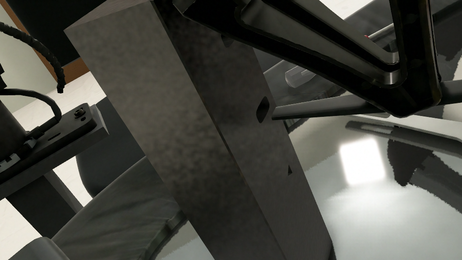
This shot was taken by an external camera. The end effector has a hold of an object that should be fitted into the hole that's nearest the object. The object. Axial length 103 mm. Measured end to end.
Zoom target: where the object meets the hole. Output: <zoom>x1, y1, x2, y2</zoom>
<zoom>230, 80, 360, 210</zoom>
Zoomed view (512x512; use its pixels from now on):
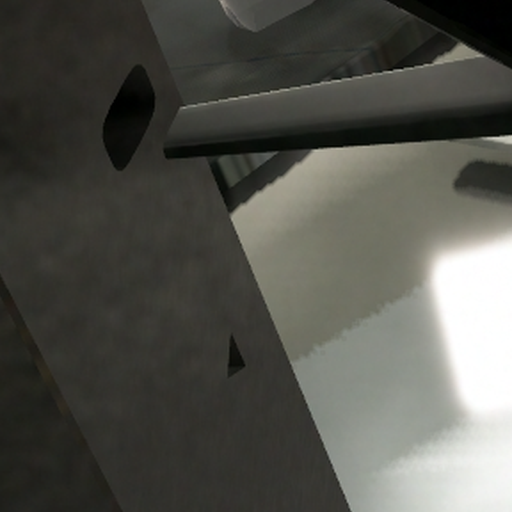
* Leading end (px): [174, 133]
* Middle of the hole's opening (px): [129, 116]
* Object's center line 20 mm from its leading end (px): [378, 107]
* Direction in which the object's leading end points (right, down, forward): [-0.86, 0.09, 0.51]
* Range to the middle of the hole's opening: 15.9 cm
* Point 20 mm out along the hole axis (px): [320, 91]
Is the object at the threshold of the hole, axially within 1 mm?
No
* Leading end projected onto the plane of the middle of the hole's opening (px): [115, 140]
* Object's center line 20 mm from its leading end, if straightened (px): [377, 108]
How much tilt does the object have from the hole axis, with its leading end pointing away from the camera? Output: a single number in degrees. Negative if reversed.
-1
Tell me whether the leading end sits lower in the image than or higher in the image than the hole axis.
Lower
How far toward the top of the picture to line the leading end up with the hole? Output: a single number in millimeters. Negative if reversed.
2.1
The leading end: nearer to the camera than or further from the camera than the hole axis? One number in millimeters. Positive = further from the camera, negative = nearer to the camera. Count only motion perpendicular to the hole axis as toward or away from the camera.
-3.7
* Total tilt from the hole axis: 1°
